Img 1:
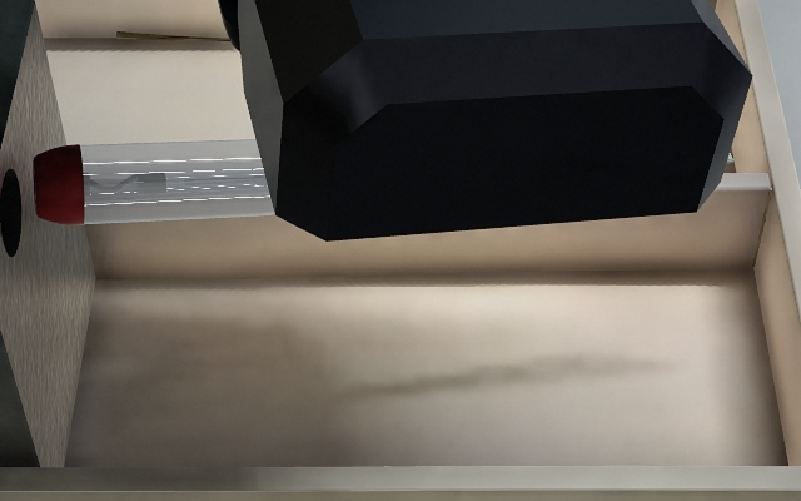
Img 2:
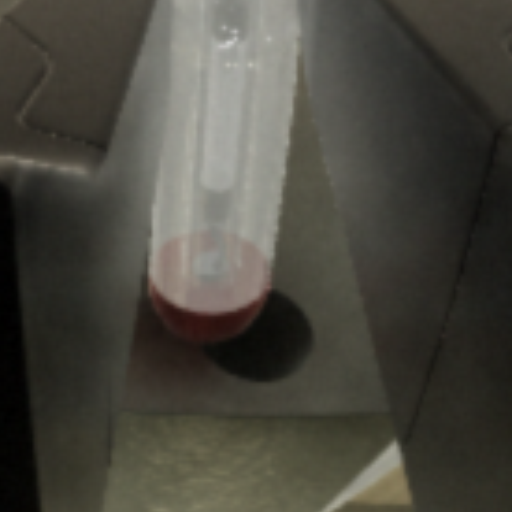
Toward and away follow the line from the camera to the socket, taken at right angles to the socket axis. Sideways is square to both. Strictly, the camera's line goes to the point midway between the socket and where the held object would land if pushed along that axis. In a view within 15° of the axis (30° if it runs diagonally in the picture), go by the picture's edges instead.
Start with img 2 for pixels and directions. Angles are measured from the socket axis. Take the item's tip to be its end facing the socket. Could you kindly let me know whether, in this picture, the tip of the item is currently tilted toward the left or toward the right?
The tip is tilted toward the right.
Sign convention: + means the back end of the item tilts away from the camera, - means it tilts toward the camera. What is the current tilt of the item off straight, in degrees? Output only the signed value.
+2
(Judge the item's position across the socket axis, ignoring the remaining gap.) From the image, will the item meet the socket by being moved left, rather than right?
No
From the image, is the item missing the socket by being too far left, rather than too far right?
Yes
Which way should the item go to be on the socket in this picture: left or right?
right
